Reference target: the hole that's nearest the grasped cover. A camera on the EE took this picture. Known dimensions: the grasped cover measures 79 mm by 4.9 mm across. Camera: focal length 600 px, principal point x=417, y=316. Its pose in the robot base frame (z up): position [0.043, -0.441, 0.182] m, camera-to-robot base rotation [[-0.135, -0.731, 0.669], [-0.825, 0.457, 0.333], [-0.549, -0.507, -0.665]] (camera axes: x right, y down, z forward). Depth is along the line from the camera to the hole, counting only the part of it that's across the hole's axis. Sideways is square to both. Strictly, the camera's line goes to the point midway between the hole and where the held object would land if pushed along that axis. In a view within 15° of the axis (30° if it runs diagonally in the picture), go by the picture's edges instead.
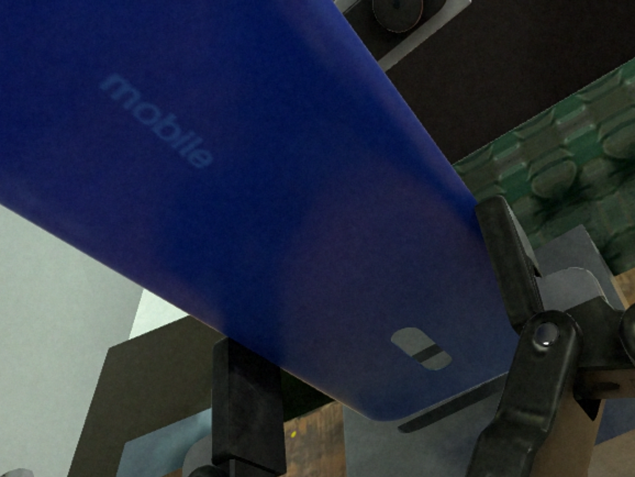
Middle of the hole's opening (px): x=484, y=391
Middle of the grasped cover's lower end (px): x=471, y=385
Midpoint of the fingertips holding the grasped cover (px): x=358, y=265
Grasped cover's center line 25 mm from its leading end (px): x=437, y=356
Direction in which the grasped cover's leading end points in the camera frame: [0.50, 0.45, 0.74]
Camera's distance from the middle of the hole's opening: 22.8 cm
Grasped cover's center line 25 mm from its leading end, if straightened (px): x=433, y=352
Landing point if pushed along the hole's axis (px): x=488, y=400

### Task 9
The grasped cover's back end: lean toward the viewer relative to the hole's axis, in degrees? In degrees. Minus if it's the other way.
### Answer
6

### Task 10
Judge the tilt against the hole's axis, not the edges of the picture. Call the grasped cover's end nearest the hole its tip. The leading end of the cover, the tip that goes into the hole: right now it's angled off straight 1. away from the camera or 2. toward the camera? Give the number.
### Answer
1

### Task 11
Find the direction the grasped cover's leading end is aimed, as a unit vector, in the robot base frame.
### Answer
[0.09, 0.04, -0.99]

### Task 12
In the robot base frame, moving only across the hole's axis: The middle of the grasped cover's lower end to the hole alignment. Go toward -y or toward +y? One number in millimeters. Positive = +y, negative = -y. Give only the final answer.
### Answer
0

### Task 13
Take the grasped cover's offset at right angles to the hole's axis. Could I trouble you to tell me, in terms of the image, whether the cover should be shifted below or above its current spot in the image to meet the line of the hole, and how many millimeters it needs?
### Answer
Above, 2 mm

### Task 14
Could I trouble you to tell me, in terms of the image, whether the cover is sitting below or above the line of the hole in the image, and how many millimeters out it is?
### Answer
Below, 2 mm

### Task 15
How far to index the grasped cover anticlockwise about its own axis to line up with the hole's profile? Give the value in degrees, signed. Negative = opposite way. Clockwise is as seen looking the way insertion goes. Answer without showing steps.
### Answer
1

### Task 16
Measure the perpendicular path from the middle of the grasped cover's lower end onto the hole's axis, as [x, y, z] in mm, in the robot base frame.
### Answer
[4.4, 0.5, 0.0]

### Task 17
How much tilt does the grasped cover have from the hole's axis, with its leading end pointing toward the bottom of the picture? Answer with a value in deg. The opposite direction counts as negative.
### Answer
-1

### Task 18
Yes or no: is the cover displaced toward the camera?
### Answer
Yes

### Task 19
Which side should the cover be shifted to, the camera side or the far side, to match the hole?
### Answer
The far side, 4 mm.
